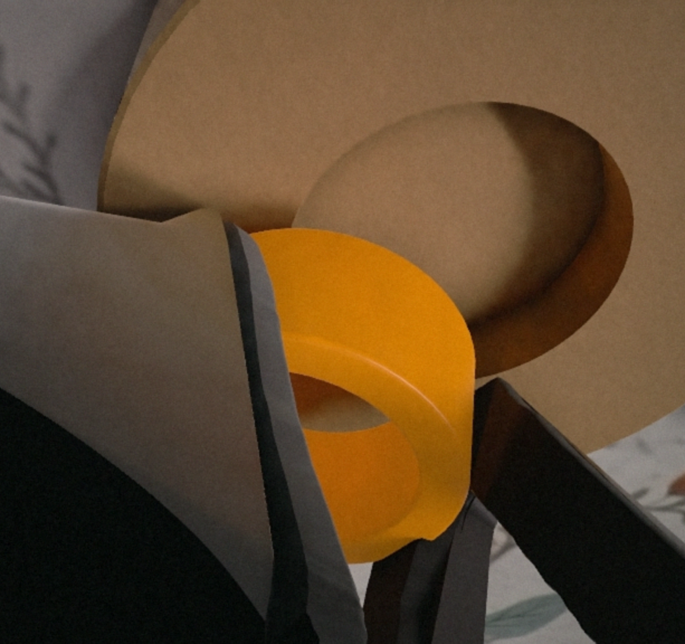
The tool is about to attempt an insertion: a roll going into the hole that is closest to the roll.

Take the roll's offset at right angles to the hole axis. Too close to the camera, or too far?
Too far.

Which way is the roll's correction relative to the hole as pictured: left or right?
Right

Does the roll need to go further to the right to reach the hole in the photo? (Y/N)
Y

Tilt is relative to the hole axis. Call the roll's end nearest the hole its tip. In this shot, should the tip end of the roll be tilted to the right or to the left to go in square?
It should be tilted to the left.

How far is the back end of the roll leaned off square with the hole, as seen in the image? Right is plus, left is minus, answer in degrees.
-12°
